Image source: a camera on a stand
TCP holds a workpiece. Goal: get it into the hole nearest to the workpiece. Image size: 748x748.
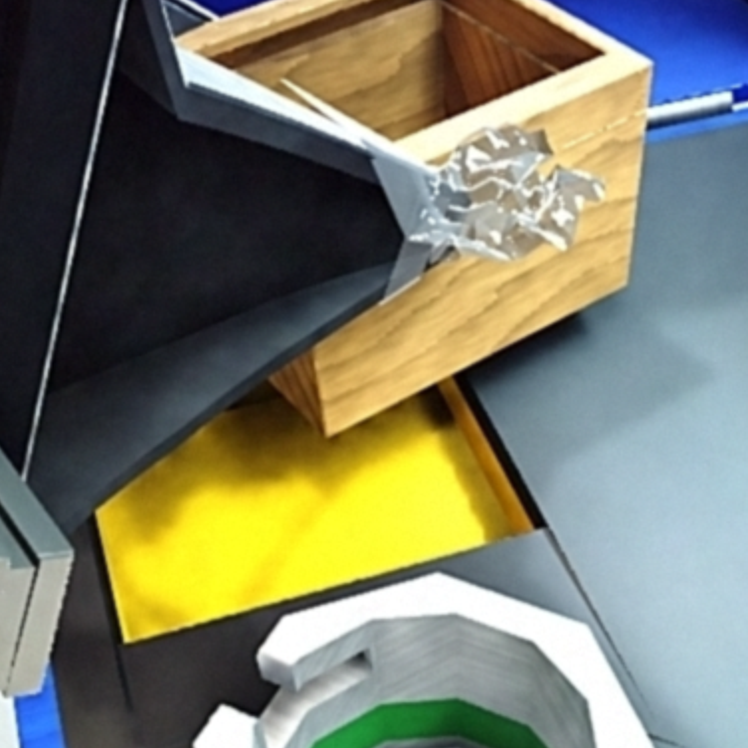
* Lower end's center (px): (393, 280)
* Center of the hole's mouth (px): (290, 456)
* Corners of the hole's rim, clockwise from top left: (61, 394), (426, 308), (545, 525), (116, 644)
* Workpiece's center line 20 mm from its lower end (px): (384, 158)
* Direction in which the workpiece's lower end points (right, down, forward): [0.02, 0.61, 0.79]
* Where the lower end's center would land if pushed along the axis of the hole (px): (395, 321)

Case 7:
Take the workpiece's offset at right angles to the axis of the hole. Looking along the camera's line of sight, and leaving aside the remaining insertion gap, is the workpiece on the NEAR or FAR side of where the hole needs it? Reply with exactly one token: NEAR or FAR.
FAR

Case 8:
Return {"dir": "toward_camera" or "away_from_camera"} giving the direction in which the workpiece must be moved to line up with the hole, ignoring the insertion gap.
{"dir": "toward_camera"}

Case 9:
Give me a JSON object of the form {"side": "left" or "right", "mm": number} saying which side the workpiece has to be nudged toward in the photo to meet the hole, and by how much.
{"side": "left", "mm": 17.9}

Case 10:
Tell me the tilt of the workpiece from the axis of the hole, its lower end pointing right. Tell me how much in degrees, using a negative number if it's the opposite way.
0

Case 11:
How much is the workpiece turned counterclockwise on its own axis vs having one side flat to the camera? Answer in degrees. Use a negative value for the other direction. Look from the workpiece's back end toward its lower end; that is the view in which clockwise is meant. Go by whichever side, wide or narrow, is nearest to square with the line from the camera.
32

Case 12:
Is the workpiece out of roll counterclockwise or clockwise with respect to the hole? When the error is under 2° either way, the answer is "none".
Counterclockwise
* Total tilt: 0°
